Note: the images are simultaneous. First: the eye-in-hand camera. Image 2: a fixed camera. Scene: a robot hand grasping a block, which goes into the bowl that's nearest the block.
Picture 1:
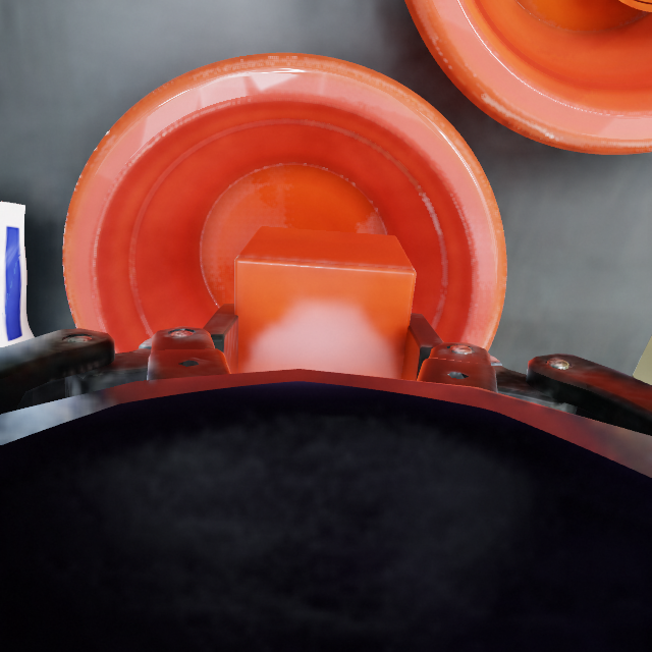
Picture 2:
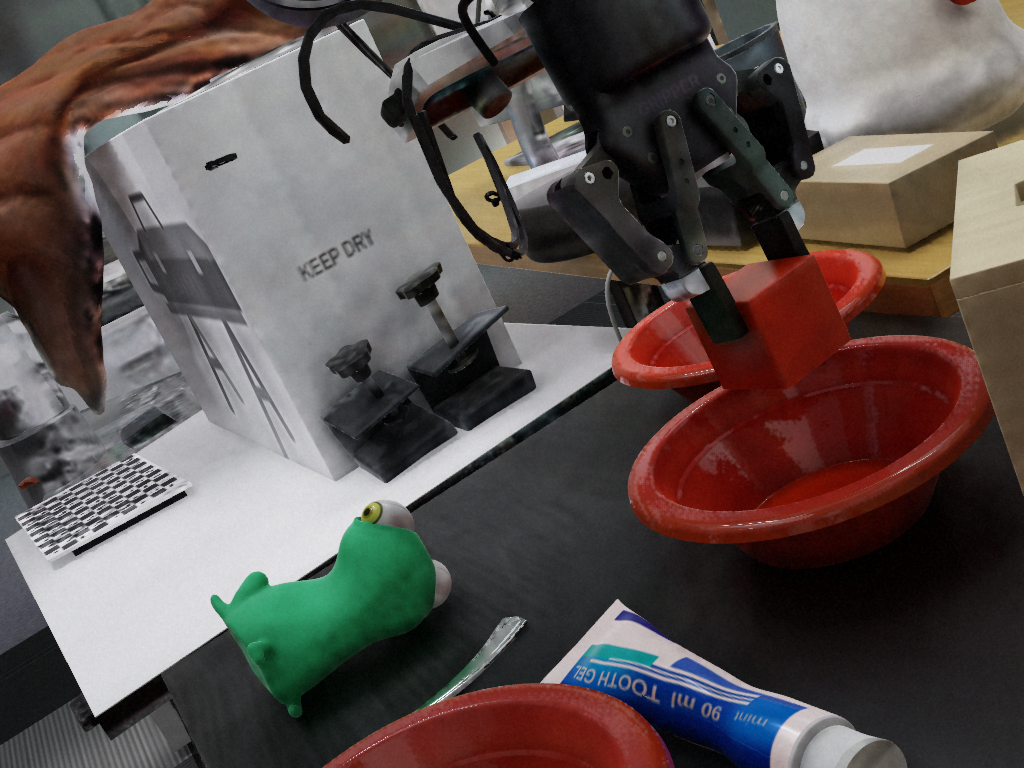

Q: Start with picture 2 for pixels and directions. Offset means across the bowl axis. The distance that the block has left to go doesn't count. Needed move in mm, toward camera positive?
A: 18.8 mm
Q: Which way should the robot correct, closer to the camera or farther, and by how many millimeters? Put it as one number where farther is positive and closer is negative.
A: -18.8 mm
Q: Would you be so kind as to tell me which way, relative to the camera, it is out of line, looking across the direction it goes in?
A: Away from the camera
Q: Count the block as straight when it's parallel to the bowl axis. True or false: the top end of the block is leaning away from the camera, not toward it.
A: True
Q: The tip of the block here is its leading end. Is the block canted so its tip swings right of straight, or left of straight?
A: Right
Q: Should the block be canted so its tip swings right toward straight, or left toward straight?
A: Left
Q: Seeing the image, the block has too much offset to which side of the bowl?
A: The right
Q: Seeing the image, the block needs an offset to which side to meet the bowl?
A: The left
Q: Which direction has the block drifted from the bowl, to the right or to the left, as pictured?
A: It has drifted to the right.
